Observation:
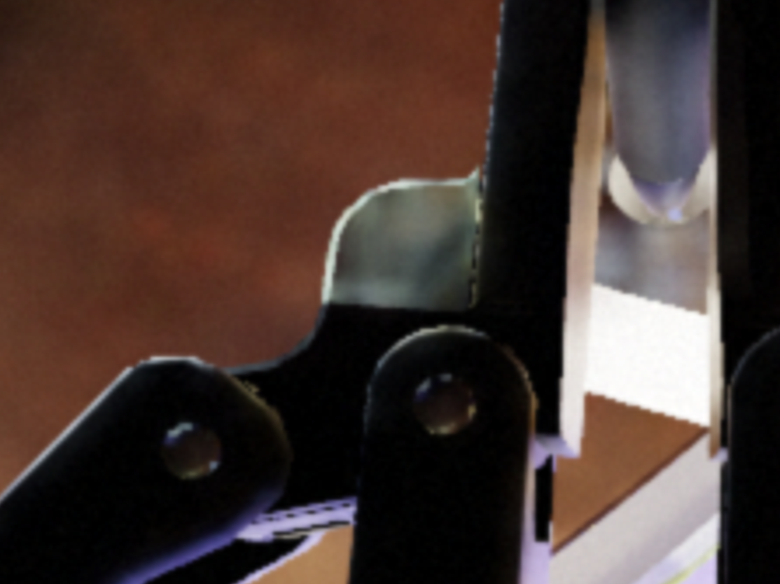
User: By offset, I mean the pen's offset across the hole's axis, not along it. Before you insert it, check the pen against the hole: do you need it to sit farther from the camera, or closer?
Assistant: Farther
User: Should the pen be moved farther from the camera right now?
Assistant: Yes
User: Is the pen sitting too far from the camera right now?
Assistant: No
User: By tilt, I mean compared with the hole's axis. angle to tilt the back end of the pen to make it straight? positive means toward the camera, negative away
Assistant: -5°
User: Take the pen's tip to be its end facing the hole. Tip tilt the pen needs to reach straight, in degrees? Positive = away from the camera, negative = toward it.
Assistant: -5°
